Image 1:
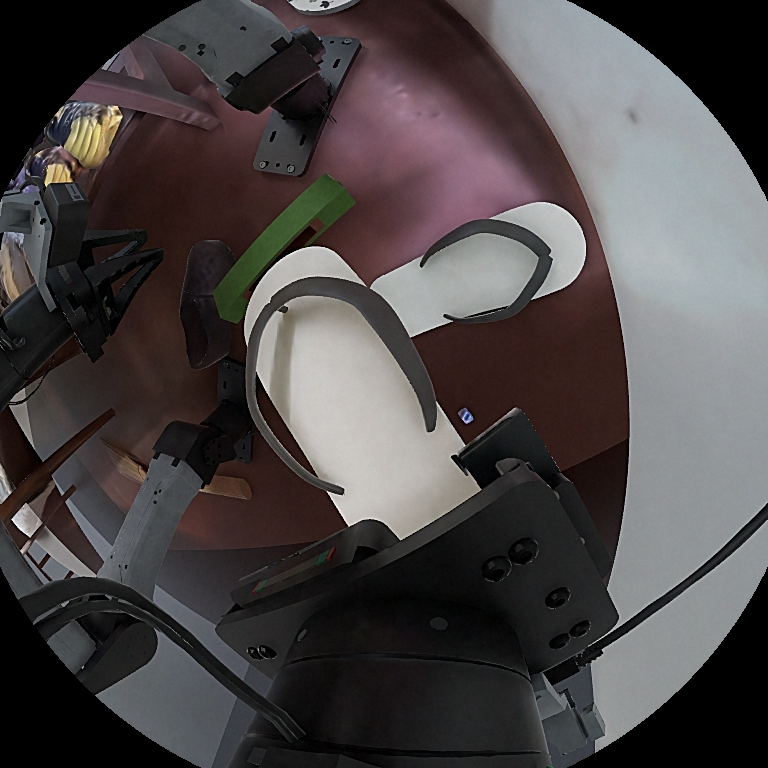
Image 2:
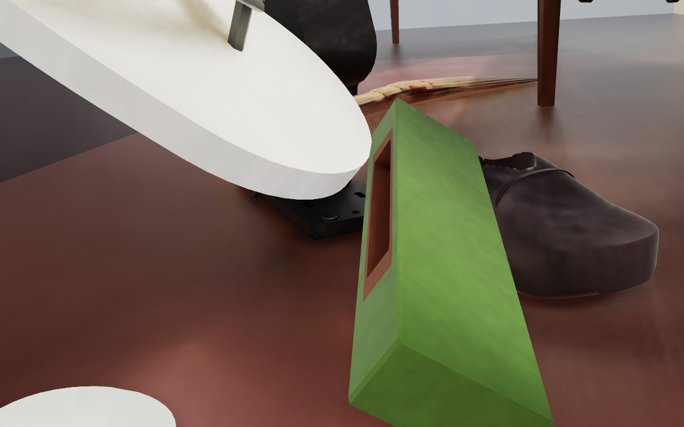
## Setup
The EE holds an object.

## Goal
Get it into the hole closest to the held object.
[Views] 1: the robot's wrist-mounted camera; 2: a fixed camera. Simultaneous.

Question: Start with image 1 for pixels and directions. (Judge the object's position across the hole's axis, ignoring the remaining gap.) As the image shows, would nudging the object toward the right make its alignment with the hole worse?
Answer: No
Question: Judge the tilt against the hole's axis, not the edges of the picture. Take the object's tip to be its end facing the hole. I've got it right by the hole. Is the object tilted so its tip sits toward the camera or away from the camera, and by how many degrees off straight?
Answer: Tip away from the camera, 5°
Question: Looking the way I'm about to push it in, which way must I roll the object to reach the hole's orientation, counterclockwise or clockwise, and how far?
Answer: Counterclockwise, 4°.
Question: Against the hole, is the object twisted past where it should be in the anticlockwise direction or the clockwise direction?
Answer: clockwise
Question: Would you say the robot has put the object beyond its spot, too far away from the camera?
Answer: No
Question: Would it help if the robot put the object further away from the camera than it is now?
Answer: Yes
